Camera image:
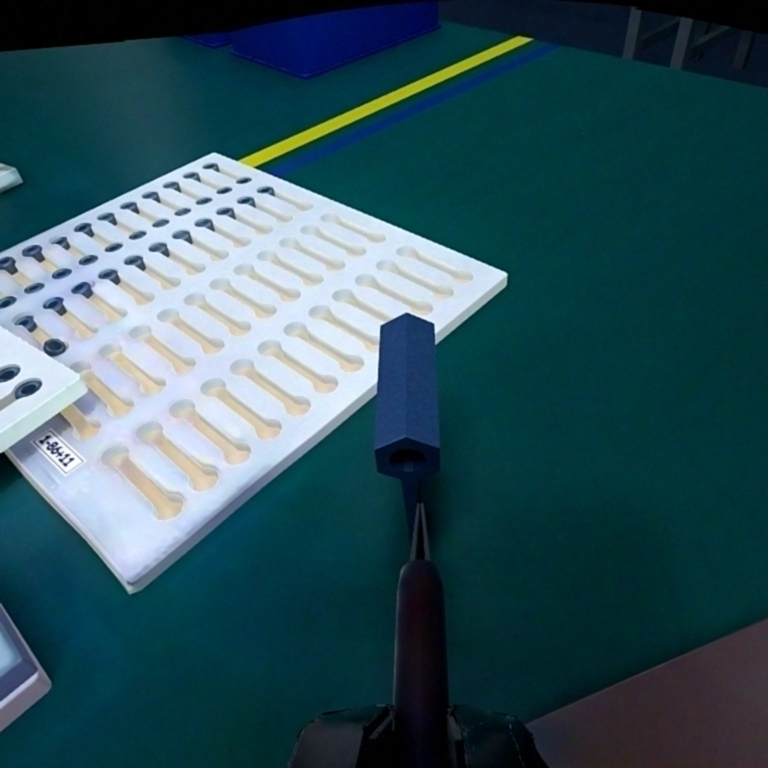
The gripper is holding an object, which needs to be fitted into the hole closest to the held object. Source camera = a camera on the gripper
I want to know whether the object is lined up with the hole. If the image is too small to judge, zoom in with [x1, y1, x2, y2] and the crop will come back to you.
[280, 380, 520, 620]
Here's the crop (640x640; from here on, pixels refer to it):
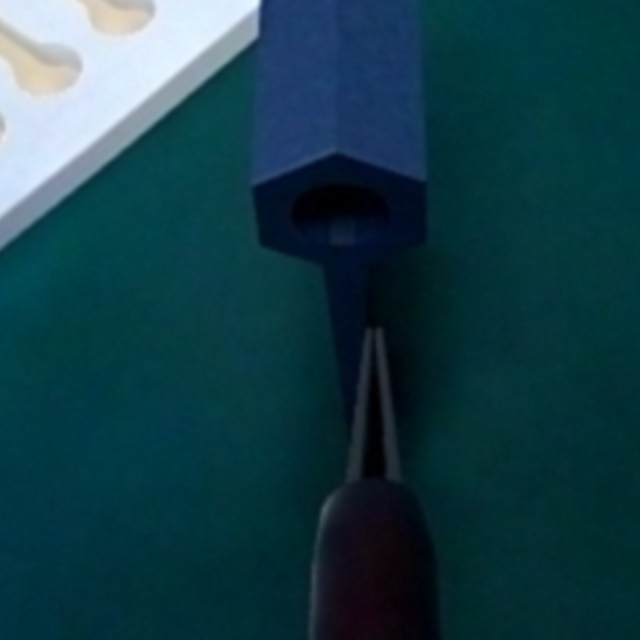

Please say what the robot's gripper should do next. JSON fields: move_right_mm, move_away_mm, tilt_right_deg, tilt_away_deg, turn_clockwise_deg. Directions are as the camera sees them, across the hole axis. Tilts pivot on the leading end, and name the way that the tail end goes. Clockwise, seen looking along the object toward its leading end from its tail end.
{"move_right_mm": -3.0, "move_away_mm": 0.6, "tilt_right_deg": 1, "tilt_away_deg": 20, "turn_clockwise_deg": 0}
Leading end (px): (374, 331)
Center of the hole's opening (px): (340, 215)
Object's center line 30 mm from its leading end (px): (375, 590)
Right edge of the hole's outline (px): (390, 215)
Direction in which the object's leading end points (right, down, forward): [0.05, -0.43, 0.90]

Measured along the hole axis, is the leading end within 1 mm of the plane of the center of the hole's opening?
No
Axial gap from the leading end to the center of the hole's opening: 13.2 mm
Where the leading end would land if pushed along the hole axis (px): (372, 211)
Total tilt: 20 degrees
